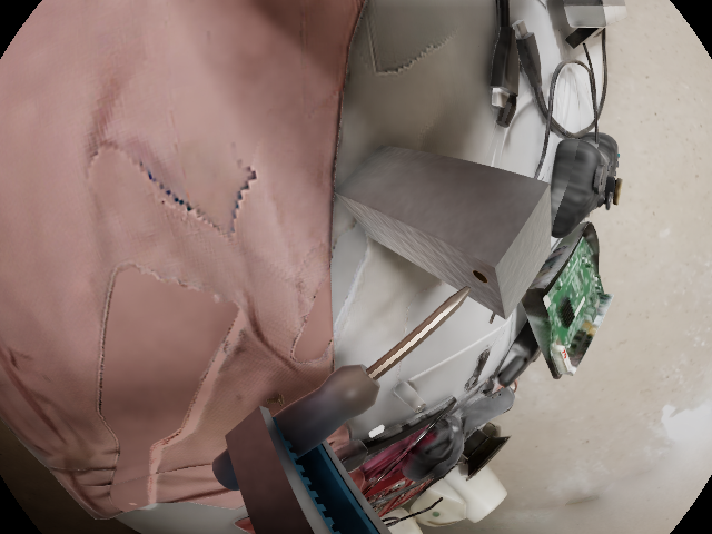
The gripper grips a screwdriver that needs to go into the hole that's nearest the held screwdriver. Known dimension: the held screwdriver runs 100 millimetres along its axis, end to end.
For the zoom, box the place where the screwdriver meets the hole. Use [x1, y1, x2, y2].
[370, 250, 490, 370]
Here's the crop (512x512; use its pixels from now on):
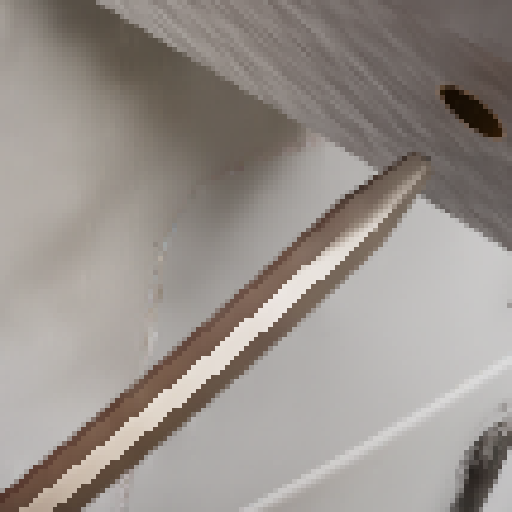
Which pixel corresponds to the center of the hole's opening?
x=471, y=112
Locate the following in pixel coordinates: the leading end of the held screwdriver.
x=428, y=157
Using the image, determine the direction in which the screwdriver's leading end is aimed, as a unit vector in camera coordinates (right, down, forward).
[0.75, -0.66, 0.02]
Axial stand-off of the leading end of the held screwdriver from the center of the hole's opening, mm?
1 mm
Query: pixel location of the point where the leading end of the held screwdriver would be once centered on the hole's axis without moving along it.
x=457, y=131
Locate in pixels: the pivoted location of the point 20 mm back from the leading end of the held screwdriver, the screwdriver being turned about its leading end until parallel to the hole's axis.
x=228, y=398
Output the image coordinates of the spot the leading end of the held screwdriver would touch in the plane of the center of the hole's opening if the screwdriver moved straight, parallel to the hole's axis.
x=441, y=140
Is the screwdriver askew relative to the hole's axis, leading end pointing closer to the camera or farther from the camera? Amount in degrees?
1° closer
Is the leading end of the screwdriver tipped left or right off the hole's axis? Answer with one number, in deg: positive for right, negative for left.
8
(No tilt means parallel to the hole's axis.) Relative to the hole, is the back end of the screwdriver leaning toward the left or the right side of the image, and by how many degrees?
Toward the left side, 8 degrees
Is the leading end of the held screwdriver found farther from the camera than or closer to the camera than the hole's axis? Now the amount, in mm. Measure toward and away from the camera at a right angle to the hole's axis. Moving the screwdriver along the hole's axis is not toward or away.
8 mm farther
